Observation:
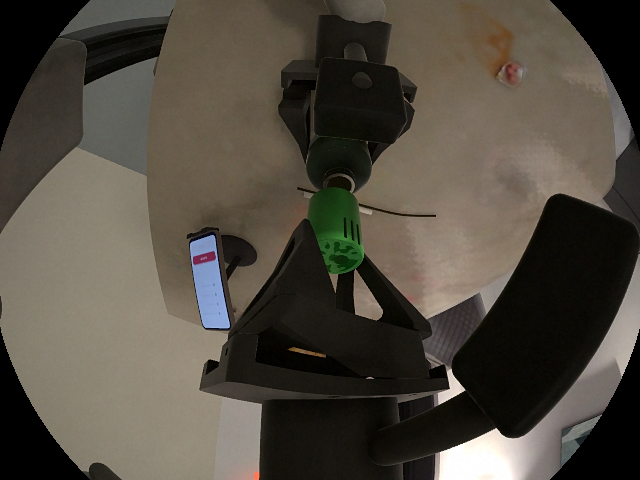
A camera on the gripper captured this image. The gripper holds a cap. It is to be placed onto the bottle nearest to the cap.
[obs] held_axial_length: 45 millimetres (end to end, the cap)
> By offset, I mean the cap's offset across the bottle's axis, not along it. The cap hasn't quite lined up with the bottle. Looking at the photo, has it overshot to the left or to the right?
It has overshot to the left.
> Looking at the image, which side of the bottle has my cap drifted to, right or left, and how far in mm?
Left, 4.5 mm
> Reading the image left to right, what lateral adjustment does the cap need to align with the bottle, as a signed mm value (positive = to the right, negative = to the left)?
+4.5 mm
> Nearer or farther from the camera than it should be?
nearer
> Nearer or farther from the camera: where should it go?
farther
